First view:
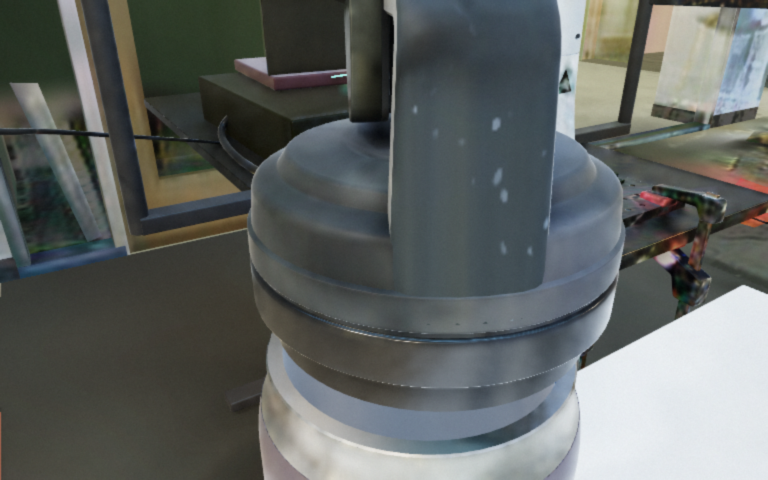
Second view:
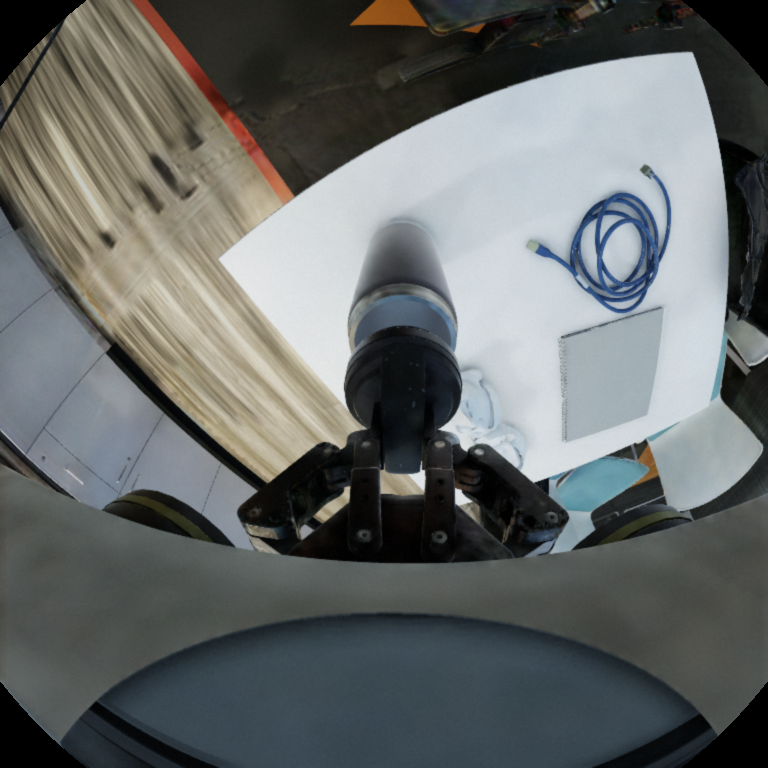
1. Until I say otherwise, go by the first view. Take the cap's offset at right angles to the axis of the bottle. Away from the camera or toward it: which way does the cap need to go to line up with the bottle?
away
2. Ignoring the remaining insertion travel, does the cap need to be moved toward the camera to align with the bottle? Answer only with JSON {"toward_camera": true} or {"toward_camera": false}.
{"toward_camera": false}
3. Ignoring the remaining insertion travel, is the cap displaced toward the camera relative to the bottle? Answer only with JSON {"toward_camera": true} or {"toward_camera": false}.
{"toward_camera": true}
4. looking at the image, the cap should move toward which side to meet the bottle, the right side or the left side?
the left side
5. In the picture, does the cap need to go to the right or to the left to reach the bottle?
It needs to go to the left.
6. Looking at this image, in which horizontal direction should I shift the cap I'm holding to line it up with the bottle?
To the left.
